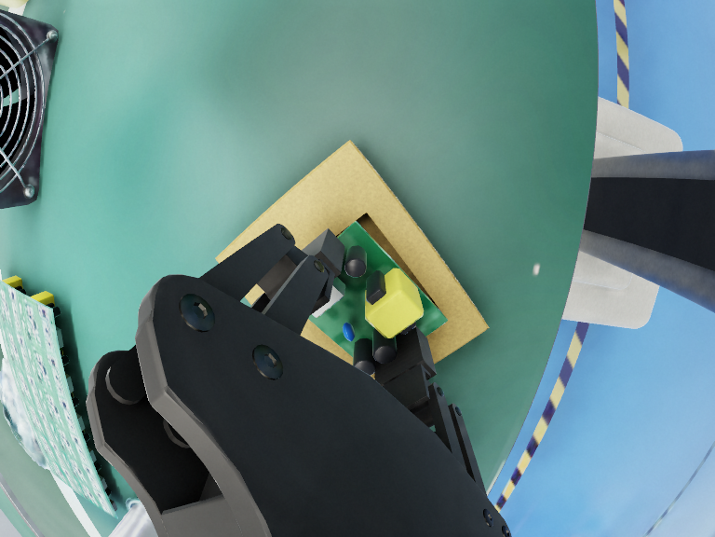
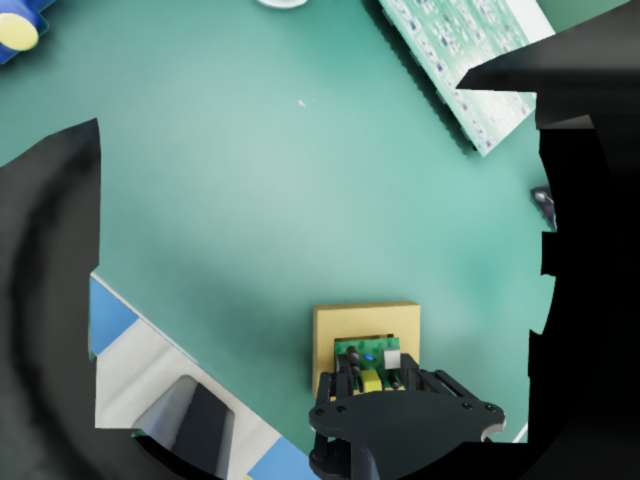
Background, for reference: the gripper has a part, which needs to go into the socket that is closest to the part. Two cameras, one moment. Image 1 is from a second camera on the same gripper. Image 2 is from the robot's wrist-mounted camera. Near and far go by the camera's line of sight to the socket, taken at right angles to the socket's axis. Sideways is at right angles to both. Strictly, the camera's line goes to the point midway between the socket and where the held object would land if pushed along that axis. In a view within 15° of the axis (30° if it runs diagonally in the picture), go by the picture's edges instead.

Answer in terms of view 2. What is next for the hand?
Swing the part's rear end 7.2° right and 9.4° farther from the camera, pivoting on its leading end. Turn it 3.8° clockwise, as seen from its rear end. Then guide it straight in.
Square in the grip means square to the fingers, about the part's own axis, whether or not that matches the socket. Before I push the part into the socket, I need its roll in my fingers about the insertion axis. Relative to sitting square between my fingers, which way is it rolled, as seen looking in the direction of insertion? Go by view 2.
Counterclockwise
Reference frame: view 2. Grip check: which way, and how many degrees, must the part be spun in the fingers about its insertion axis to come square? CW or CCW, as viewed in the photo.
CW 2.9°
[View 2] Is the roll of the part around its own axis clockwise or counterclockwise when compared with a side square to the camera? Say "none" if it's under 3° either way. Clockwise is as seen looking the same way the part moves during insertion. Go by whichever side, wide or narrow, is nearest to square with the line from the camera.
Clockwise
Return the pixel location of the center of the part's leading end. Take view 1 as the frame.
(364, 305)
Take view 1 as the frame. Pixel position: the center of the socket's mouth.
(367, 297)
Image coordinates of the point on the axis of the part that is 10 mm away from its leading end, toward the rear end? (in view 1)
(364, 321)
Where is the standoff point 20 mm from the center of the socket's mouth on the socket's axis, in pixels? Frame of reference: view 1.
(361, 317)
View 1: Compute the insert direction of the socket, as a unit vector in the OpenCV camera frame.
[0.12, -0.23, 0.97]
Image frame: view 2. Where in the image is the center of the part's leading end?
(368, 363)
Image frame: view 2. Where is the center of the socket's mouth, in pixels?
(364, 359)
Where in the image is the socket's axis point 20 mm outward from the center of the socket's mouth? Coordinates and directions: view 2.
(375, 373)
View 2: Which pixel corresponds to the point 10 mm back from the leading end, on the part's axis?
(371, 370)
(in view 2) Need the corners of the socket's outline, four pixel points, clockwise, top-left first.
(334, 338), (393, 333), (392, 379), (333, 386)
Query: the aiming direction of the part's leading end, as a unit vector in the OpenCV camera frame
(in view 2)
[-0.02, 0.02, 1.00]
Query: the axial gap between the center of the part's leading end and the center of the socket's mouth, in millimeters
7.5
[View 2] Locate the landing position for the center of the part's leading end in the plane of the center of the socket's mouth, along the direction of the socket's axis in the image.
(364, 359)
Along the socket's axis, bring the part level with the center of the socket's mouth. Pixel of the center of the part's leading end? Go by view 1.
(366, 298)
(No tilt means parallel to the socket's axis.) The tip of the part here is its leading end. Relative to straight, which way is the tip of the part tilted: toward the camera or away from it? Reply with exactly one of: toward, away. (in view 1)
toward
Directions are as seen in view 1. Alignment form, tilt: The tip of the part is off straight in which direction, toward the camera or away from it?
The tip is off straight by 9.1° toward the camera.
